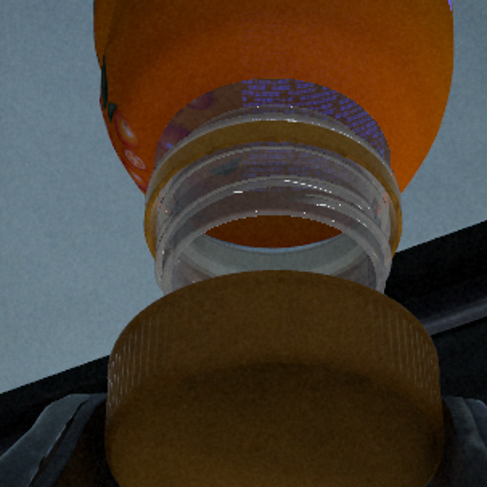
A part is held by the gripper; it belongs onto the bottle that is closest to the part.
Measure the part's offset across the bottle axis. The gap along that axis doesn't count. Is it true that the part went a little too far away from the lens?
No

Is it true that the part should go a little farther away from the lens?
Yes

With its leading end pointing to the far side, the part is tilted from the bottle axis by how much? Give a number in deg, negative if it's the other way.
2

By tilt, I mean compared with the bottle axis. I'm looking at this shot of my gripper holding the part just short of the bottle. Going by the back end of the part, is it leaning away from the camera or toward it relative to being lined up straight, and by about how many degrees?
Toward the camera, 2°

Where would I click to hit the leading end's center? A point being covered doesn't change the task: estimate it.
(273, 379)

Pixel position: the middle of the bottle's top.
(273, 287)

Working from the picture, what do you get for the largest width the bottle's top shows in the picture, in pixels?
225

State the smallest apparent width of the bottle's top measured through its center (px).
142

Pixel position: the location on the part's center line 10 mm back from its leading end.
(274, 448)

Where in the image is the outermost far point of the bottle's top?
(273, 353)

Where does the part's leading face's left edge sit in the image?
(109, 381)

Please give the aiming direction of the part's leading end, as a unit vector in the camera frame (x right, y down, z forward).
[-0.02, -0.77, 0.64]

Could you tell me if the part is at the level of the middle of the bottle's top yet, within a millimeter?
no

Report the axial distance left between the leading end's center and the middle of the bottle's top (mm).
29.7
